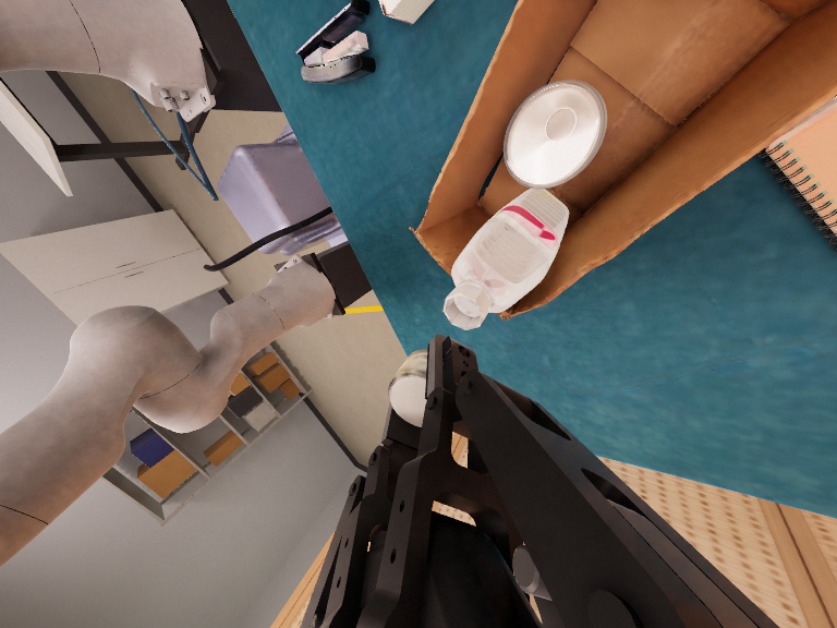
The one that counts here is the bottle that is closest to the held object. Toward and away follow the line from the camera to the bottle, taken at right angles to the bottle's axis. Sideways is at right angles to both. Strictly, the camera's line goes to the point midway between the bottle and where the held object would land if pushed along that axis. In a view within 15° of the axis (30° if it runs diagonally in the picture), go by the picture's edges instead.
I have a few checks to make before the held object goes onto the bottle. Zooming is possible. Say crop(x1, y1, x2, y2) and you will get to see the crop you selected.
crop(360, 280, 530, 450)
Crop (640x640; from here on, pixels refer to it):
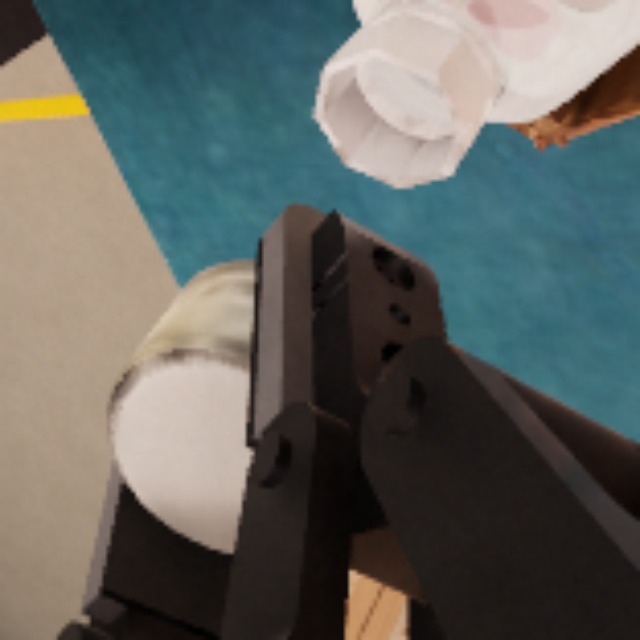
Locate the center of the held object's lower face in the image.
(269, 361)
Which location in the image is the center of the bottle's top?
(385, 121)
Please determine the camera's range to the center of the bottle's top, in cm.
15.0 cm
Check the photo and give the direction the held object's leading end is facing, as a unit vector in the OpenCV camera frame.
[0.35, -0.34, 0.87]
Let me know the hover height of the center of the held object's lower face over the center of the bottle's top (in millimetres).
39.2
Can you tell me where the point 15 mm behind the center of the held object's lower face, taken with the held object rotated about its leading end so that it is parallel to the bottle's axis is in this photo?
(214, 440)
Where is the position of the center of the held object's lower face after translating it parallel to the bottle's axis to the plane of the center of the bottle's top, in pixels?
(380, 202)
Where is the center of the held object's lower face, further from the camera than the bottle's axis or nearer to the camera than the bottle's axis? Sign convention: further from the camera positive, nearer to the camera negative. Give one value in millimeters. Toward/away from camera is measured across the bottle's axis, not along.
15.5
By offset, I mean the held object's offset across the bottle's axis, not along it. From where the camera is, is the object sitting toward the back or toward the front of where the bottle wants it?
back
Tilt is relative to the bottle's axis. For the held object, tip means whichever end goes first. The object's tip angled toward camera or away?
away
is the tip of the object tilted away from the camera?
yes
